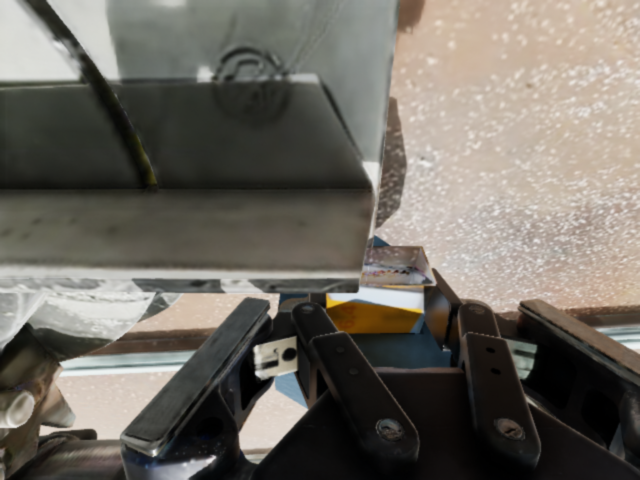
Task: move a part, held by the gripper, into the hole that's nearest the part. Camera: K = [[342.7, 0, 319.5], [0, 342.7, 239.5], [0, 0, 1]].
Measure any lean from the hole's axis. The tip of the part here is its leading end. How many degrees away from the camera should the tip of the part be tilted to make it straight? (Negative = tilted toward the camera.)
-3.3°
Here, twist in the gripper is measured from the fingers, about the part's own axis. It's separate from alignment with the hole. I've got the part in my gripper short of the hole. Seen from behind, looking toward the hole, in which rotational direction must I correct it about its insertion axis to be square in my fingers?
Clockwise
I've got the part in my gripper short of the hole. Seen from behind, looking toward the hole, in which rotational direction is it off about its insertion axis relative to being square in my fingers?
Counter-clockwise
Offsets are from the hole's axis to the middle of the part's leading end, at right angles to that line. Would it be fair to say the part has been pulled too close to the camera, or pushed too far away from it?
pulled
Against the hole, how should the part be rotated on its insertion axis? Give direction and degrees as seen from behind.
Clockwise 2.4°
